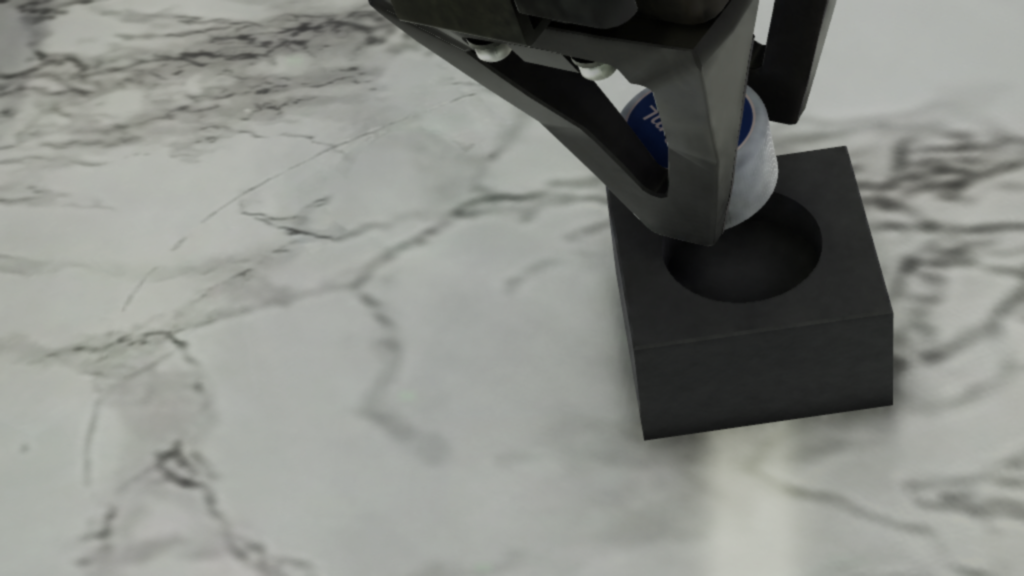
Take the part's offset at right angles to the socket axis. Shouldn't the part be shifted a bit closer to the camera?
Yes
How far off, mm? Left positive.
7 mm
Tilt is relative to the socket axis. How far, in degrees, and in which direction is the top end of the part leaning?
5° to the left
